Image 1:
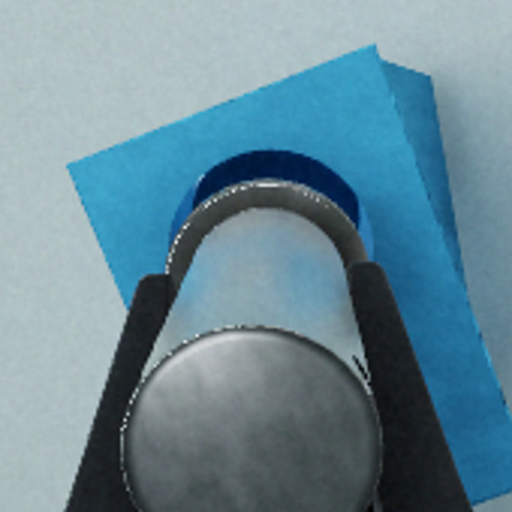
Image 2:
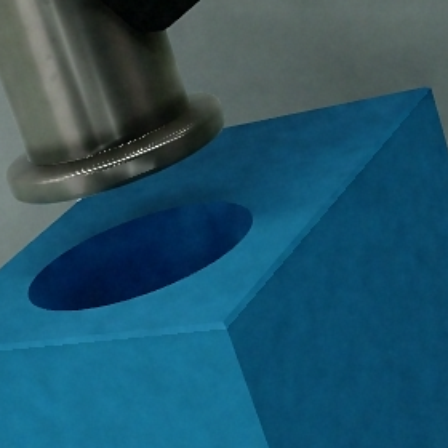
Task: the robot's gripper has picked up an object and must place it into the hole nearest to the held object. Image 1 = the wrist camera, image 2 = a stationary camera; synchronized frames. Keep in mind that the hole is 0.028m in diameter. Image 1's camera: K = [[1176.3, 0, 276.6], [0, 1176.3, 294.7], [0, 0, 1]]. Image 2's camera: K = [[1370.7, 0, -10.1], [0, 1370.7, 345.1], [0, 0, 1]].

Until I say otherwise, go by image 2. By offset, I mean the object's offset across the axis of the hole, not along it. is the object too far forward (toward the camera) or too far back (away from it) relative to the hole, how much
too far back, 1.0 mm
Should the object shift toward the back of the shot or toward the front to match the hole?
Toward the front
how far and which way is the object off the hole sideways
1.6 mm right
